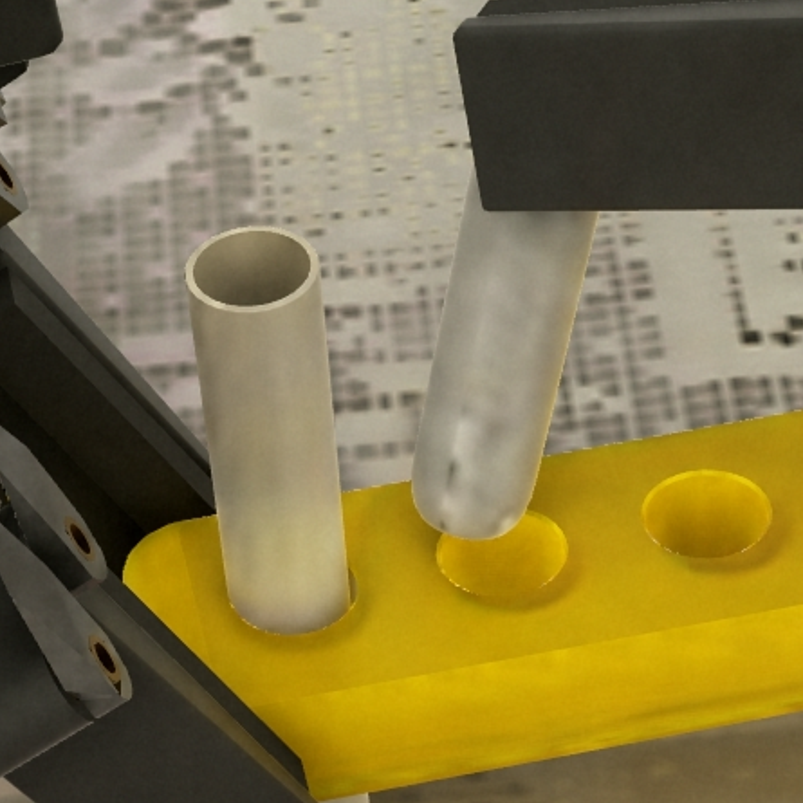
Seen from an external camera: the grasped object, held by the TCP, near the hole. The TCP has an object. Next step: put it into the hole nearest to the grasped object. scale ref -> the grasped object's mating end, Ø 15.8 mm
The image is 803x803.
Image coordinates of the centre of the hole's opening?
x=502, y=551

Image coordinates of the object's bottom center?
x=463, y=519

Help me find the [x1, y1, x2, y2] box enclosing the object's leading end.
[413, 491, 514, 547]

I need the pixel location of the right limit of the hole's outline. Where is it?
x=564, y=547

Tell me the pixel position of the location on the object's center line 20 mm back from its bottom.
x=492, y=385

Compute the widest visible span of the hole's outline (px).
124 px

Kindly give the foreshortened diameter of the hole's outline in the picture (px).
84 px

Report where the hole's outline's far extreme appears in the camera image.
x=499, y=508

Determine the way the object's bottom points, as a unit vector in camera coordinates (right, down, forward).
[-0.18, 0.85, 0.50]

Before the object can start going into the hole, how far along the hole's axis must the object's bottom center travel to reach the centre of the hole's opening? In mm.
5 mm

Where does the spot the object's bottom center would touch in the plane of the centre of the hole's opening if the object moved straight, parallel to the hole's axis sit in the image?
x=465, y=548

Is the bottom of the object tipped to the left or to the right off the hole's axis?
left

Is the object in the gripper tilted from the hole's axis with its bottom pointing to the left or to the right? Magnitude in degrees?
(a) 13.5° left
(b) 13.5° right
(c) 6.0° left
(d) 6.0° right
a

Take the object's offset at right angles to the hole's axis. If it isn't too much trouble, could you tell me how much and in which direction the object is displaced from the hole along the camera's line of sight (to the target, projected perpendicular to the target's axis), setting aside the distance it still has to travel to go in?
1 mm away from the camera

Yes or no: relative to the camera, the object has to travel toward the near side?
Yes

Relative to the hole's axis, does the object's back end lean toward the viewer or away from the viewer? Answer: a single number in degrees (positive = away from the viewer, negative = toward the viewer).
+10.6

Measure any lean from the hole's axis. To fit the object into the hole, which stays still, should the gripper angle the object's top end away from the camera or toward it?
Angle the top end 10.6 degrees toward the camera.
